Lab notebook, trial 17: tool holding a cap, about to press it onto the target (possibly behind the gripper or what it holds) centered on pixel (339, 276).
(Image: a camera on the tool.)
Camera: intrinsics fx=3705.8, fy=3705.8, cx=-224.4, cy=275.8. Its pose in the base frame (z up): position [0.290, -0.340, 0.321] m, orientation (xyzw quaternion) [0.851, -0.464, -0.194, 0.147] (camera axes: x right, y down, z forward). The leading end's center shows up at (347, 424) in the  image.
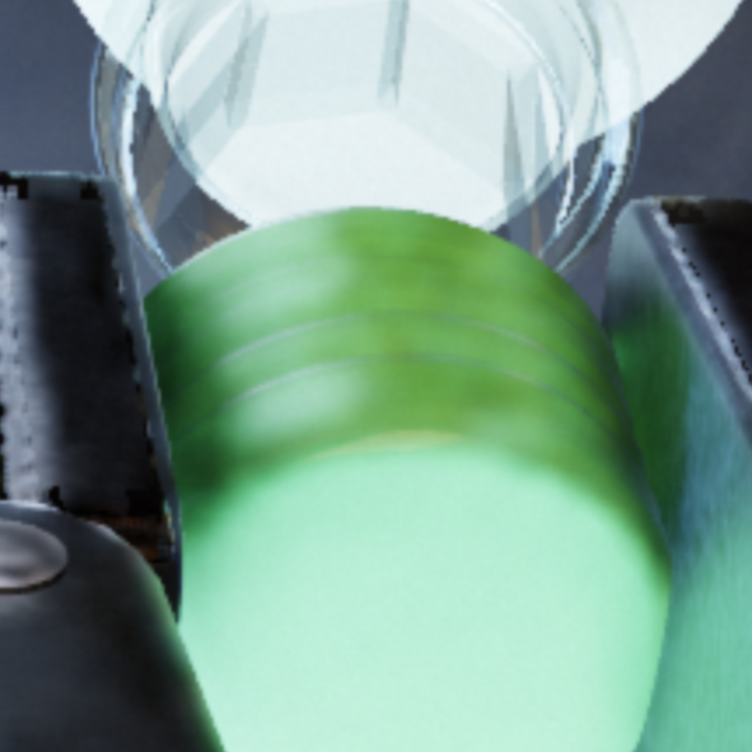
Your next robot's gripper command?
Swing the cap's back end 10 deg left and 7 deg closer to the camera, pivoting on its leading end. Shift the cap 1 mm left and 6 mm closer to the camera. Then push it straight on.

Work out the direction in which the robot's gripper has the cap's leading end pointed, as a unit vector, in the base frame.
[0.03, 0.21, -0.98]

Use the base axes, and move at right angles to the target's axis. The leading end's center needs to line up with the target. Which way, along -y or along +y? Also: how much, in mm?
+y, 4 mm

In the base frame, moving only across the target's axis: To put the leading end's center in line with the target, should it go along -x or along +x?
+x
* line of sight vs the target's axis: 26 deg
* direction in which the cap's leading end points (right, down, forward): [0.02, -0.55, 0.83]
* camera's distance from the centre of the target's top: 17.6 cm
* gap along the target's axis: 3 mm
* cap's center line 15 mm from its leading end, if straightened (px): (326, 585)
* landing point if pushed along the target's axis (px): (351, 393)
